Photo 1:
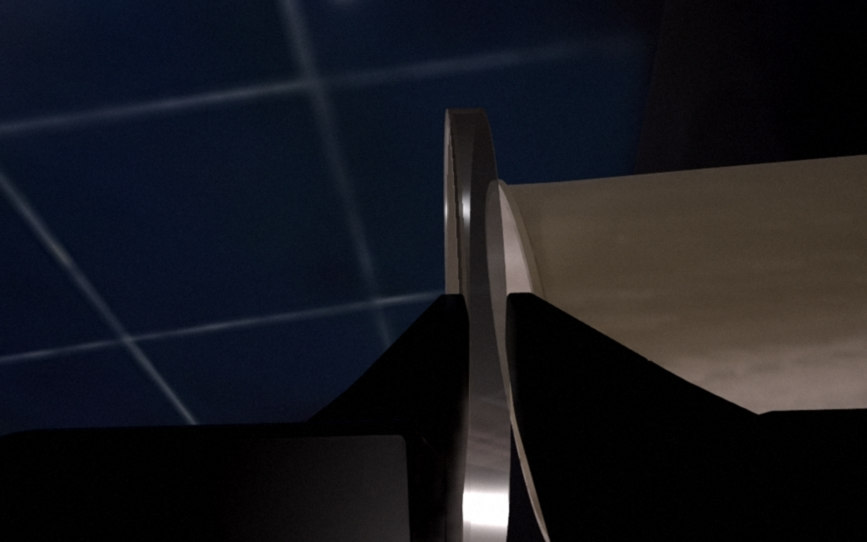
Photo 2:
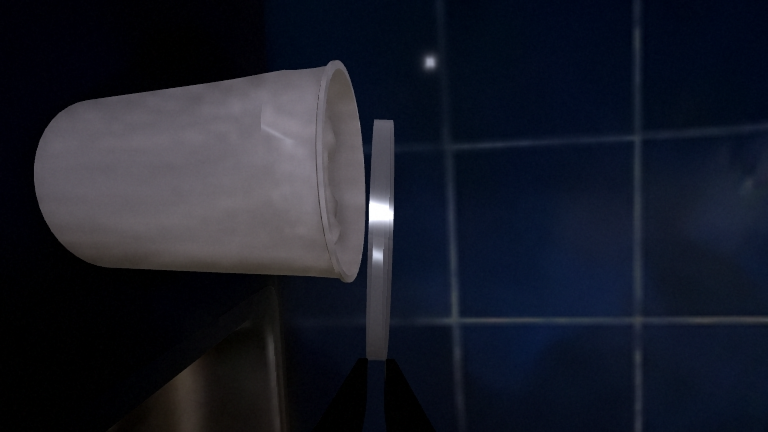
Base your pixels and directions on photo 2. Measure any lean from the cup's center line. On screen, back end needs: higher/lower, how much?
Higher, 4°
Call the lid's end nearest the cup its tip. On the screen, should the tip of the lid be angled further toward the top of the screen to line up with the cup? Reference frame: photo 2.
No
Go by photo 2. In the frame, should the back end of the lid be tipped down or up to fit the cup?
up
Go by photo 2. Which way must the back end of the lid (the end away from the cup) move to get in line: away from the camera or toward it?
Toward it
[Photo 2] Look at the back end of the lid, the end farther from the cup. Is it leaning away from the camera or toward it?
Away
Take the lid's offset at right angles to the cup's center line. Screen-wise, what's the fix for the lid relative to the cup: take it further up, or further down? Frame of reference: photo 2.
Take it further up on the screen.
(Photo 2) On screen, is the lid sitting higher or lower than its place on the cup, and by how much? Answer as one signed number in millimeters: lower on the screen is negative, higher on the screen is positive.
-32.6 mm
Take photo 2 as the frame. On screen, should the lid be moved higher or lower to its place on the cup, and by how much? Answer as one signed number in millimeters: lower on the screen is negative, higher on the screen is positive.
+32.6 mm
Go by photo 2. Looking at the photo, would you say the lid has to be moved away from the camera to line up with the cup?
Yes
